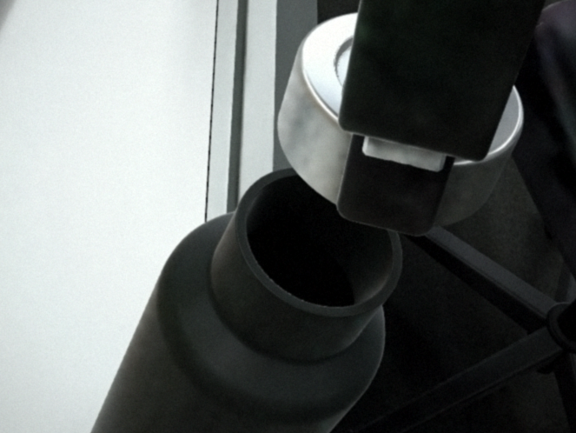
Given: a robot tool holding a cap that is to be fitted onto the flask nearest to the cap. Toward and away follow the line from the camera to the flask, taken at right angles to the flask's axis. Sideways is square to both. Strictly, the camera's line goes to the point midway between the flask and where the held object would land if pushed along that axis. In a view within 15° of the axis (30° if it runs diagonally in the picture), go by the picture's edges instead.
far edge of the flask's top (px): (356, 182)
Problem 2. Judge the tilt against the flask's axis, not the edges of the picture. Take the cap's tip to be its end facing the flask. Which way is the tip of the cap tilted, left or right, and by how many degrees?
Right, 9 degrees
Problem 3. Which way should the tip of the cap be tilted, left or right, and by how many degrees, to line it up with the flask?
Left, 9 degrees
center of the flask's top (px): (320, 237)
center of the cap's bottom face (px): (386, 147)
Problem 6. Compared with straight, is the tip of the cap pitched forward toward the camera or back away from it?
The tip is pitched forward toward the camera.
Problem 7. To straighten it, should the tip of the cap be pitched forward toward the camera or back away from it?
The tip should be pitched back away from the camera.
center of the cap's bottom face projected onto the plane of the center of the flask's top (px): (335, 225)
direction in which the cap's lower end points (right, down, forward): [-0.23, 0.70, 0.68]
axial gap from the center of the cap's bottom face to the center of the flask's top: 36 mm
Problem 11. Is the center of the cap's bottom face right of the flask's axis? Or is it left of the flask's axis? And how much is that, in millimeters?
right, 2 mm
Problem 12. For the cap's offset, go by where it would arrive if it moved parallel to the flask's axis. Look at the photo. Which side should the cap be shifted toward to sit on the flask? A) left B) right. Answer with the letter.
A
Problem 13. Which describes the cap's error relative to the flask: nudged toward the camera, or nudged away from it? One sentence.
It's nudged away from the camera.
